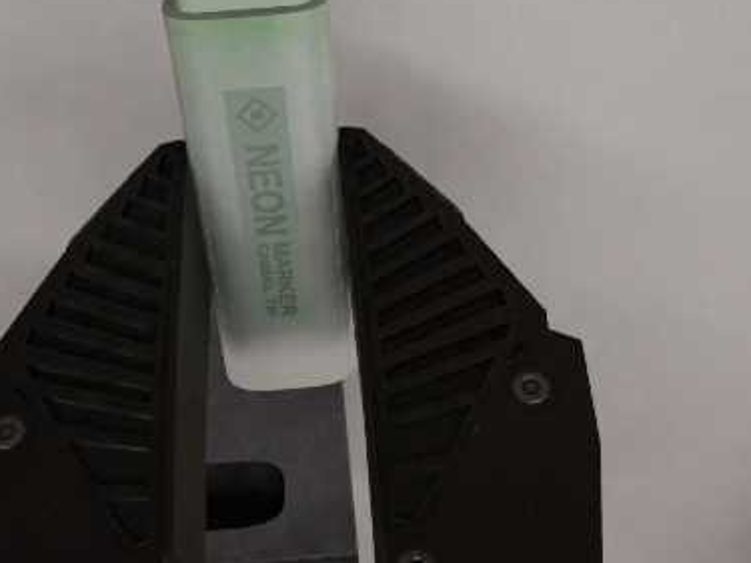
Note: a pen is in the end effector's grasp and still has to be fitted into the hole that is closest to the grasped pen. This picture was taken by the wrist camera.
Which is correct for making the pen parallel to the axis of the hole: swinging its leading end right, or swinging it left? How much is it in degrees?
1° left
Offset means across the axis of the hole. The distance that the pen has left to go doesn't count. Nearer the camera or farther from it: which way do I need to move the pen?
Nearer the camera.
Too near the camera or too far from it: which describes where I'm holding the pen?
Too far from it.
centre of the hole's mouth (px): (220, 495)
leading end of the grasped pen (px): (291, 366)
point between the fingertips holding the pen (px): (270, 192)
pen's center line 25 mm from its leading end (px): (278, 263)
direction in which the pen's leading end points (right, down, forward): [0.06, 0.80, 0.60]
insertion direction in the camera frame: [0.04, 0.80, 0.59]
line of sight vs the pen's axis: 45°
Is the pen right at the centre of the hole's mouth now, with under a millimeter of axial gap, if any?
no
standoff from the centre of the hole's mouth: 29 mm
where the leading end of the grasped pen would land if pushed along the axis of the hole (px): (302, 468)
